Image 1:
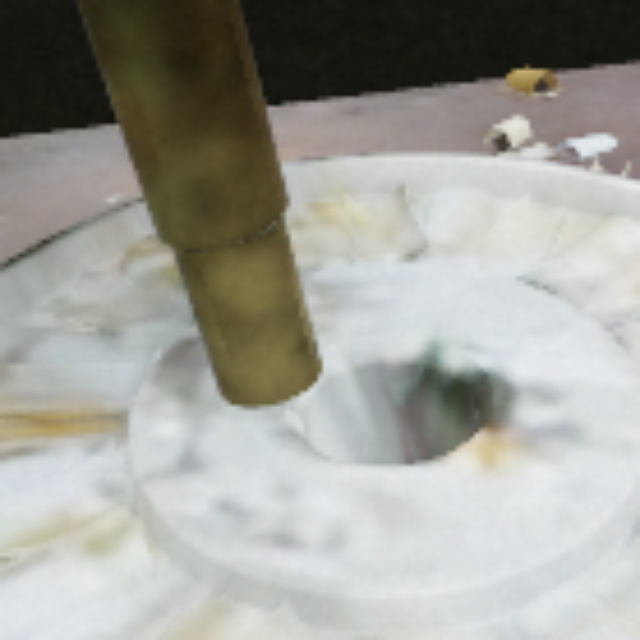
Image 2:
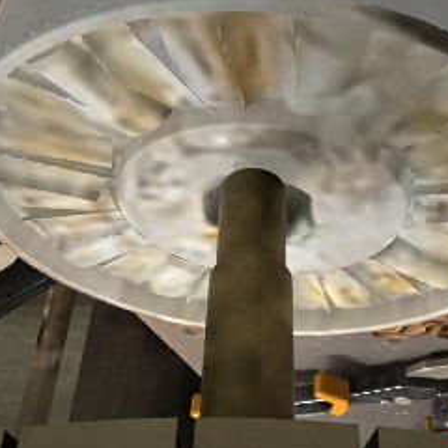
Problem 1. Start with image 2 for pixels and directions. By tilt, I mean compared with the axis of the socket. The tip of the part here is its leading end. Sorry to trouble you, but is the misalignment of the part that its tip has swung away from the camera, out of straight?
Yes

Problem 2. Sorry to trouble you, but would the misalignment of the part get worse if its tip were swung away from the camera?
Yes

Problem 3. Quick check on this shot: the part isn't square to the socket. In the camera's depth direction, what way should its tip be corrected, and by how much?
Toward the camera, 9°

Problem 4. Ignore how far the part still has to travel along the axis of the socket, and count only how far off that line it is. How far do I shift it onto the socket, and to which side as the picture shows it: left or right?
2.1 mm to the right

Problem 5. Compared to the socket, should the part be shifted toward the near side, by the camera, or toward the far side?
Toward the far side, 14.2 mm.

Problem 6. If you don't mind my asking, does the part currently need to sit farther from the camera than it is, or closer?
farther

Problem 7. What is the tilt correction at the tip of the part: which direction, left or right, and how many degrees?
Right, 3°

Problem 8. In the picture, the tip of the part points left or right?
left
